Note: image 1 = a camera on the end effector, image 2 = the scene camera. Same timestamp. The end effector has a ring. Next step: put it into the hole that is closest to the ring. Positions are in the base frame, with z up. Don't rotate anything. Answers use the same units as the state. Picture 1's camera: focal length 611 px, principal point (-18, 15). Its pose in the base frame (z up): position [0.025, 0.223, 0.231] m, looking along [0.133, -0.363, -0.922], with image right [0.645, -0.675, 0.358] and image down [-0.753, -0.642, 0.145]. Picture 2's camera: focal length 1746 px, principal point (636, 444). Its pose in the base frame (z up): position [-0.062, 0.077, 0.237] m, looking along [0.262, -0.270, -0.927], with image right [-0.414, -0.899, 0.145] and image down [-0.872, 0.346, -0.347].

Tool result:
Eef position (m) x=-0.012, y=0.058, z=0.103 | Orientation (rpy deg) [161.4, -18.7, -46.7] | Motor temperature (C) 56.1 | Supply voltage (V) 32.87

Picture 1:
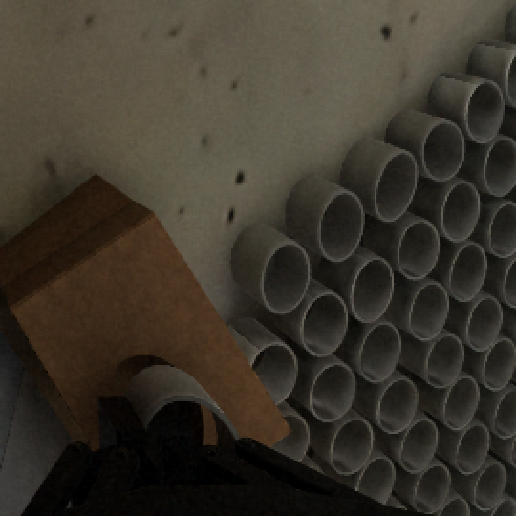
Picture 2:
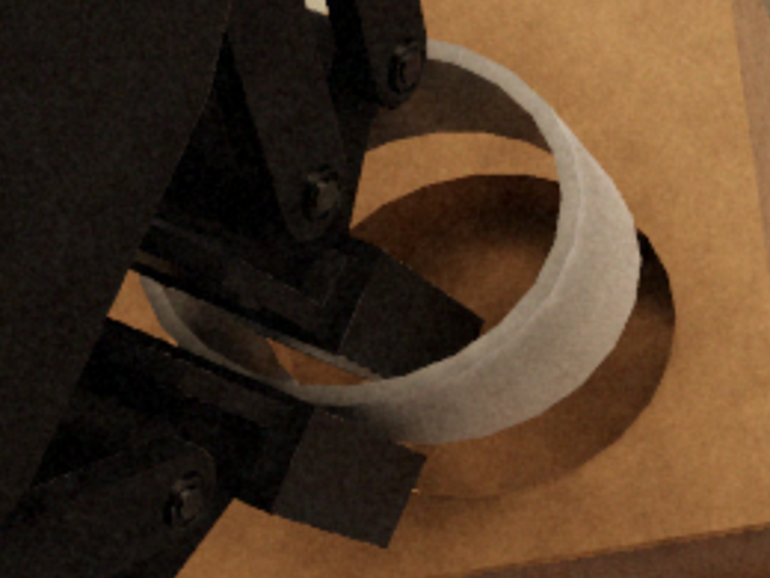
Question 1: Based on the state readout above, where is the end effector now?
x=-0.012, y=0.058, z=0.103
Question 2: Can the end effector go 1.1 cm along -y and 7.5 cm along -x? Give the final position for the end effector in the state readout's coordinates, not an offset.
x=-0.087, y=0.047, z=0.103
